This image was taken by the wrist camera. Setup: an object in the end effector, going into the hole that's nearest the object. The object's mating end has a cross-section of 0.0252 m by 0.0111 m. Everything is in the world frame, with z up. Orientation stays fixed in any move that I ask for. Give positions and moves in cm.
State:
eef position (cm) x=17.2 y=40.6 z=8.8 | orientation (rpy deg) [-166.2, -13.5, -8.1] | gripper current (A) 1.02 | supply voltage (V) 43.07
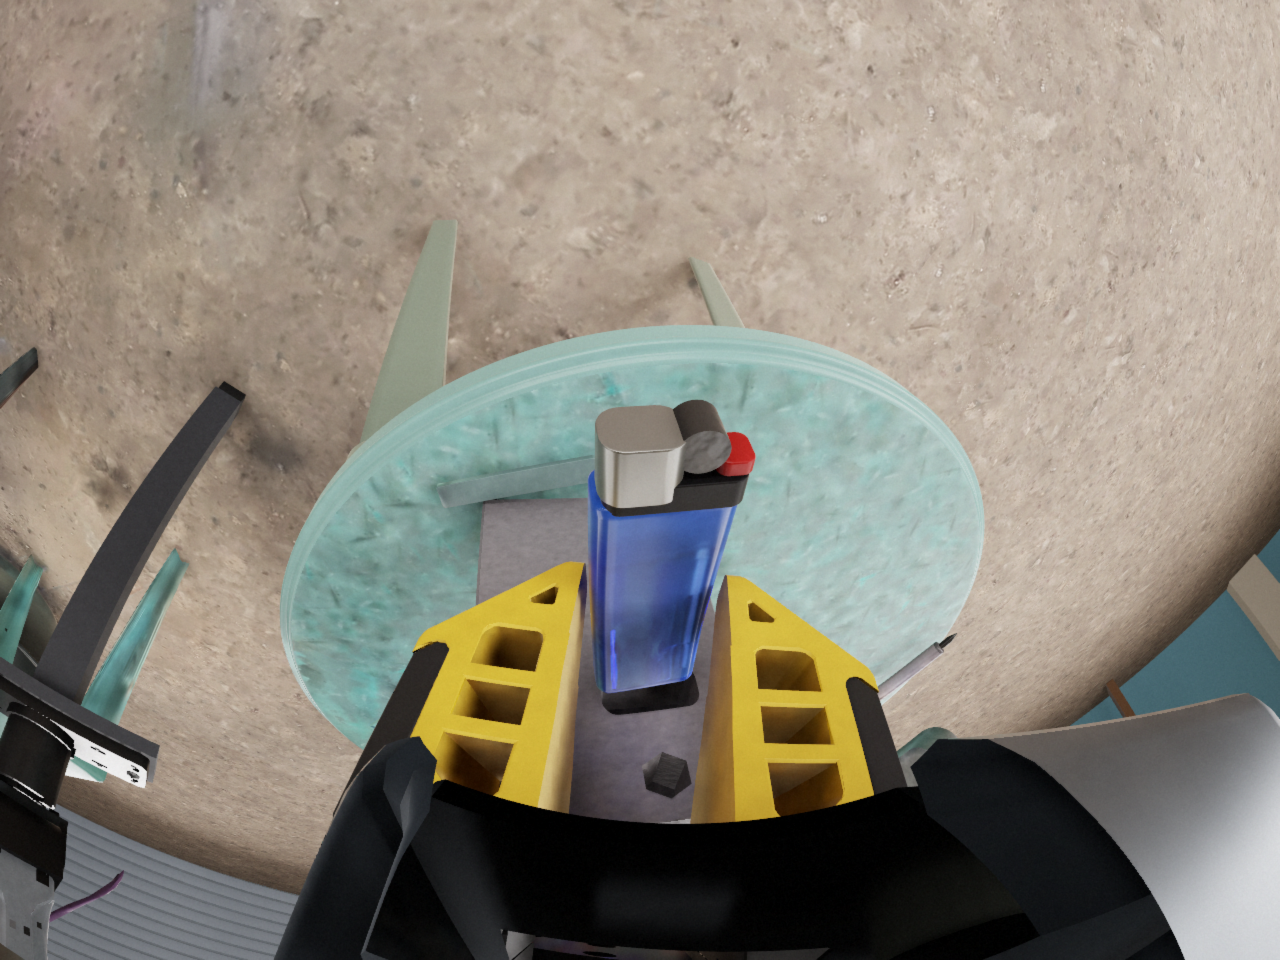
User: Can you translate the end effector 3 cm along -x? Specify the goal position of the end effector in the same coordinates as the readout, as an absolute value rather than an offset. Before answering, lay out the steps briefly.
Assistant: Now at x=17.2 y=40.6 z=8.8
Move by x=-3.0 y=0.0 z=0.0
x: 17.2 - 3.0 = 14.2
y: 40.6 + 0.0 = 40.6
z: 8.8 + 0.0 = 8.8
Final answer: x=14.2 y=40.6 z=8.8
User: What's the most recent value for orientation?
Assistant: [-166.2, -13.5, -8.1]
